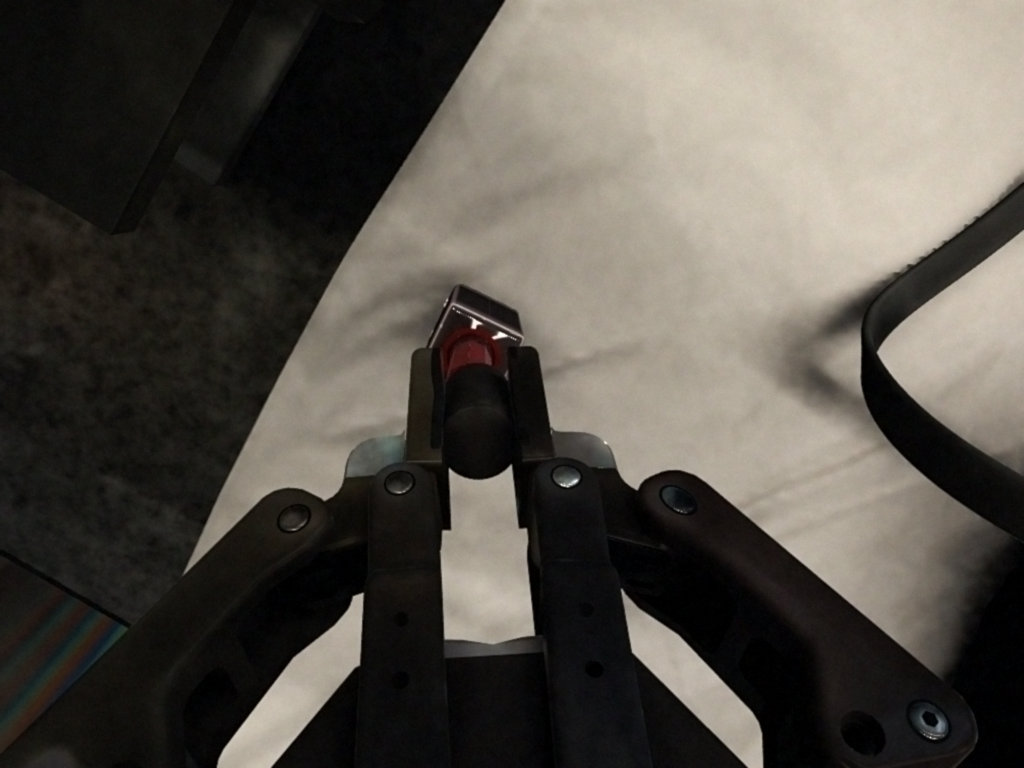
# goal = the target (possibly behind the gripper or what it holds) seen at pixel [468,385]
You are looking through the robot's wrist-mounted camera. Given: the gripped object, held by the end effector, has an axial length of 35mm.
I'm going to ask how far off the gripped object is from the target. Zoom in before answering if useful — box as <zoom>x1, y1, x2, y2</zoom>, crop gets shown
<zoom>390, 290, 560, 460</zoom>
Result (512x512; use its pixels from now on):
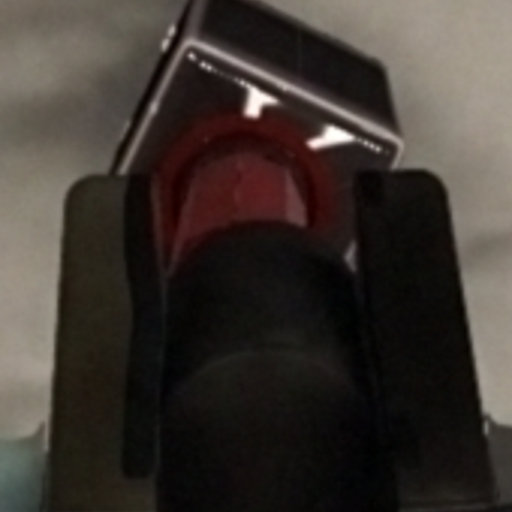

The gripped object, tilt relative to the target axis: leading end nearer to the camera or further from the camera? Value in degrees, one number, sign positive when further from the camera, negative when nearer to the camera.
+1

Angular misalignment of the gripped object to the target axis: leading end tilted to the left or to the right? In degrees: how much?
0 deg

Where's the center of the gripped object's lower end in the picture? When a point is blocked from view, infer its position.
(264, 314)

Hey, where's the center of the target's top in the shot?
(235, 287)

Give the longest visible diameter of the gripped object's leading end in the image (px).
201 px

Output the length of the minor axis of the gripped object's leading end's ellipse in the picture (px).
190 px

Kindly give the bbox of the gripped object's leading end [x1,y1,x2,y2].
[164, 218, 363, 409]

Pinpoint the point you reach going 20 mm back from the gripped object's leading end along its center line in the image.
(265, 391)

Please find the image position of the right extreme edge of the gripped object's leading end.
(364, 317)

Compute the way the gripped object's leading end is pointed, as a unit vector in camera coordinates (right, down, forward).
[-0.05, -0.27, 0.96]

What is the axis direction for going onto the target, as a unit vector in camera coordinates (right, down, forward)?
[-0.04, -0.28, 0.96]

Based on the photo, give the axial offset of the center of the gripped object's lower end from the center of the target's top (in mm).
14.8 mm

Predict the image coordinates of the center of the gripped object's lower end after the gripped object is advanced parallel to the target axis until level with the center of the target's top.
(264, 266)
